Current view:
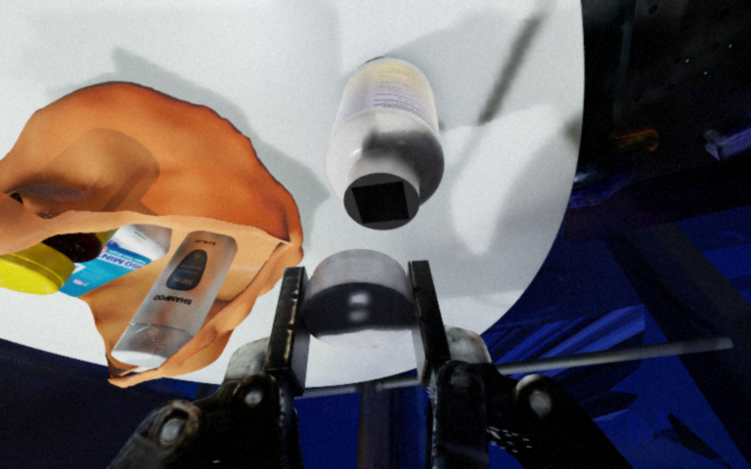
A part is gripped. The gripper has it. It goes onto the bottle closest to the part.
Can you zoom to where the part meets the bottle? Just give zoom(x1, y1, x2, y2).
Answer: zoom(210, 90, 490, 370)
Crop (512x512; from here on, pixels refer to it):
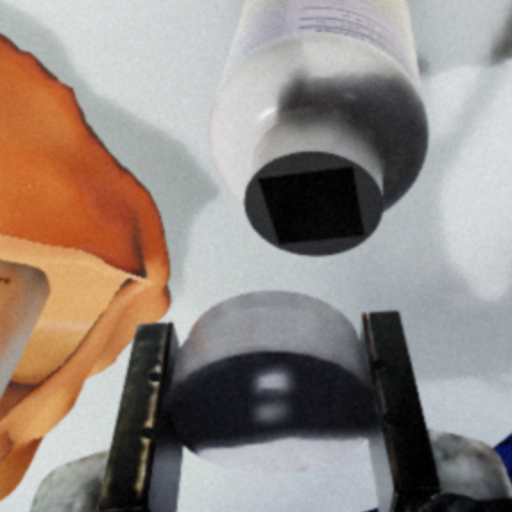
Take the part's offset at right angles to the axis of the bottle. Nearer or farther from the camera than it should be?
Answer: farther
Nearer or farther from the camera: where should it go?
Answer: nearer
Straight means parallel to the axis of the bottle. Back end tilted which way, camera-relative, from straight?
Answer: Toward the camera.
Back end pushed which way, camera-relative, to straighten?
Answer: Away from the camera.
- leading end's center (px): (273, 353)
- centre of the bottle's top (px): (313, 208)
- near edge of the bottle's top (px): (319, 150)
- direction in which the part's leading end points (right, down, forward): [-0.02, -0.64, 0.77]
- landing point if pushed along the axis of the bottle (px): (285, 249)
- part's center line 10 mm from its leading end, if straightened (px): (269, 396)
